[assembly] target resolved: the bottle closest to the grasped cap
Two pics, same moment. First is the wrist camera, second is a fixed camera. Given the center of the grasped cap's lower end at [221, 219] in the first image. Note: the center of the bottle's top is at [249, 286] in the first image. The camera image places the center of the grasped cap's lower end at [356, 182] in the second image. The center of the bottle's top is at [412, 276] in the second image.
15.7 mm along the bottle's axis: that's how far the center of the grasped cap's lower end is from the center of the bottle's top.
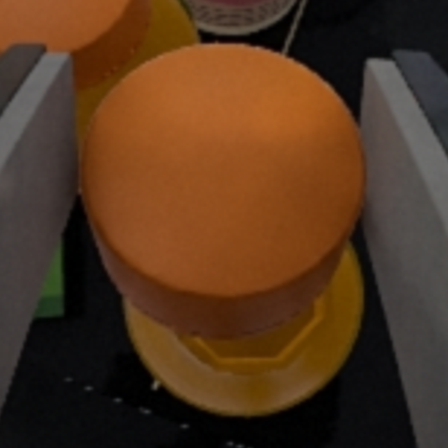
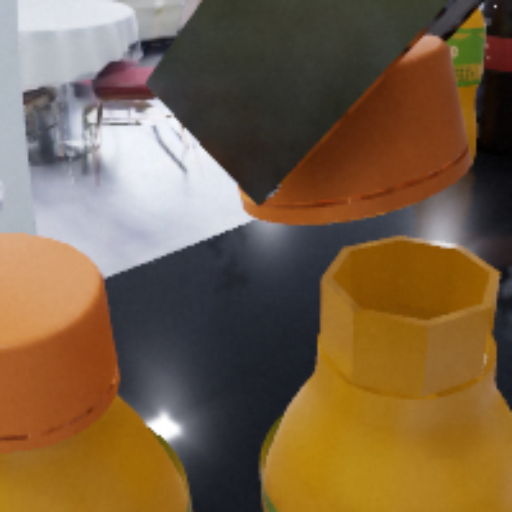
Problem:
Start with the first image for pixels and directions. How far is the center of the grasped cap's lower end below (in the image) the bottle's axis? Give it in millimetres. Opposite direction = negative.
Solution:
-8.0
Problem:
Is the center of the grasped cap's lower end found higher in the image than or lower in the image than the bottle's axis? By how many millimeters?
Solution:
8.0 mm higher
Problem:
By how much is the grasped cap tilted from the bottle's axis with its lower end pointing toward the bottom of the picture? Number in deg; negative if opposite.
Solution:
15
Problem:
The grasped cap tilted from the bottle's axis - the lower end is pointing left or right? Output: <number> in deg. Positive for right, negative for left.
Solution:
-1
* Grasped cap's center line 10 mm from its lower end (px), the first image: [222, 186]
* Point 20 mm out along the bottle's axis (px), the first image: [253, 279]
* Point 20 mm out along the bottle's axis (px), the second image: [421, 152]
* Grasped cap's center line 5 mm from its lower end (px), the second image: [349, 148]
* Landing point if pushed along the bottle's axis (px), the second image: [353, 279]
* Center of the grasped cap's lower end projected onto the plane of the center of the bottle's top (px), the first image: [222, 233]
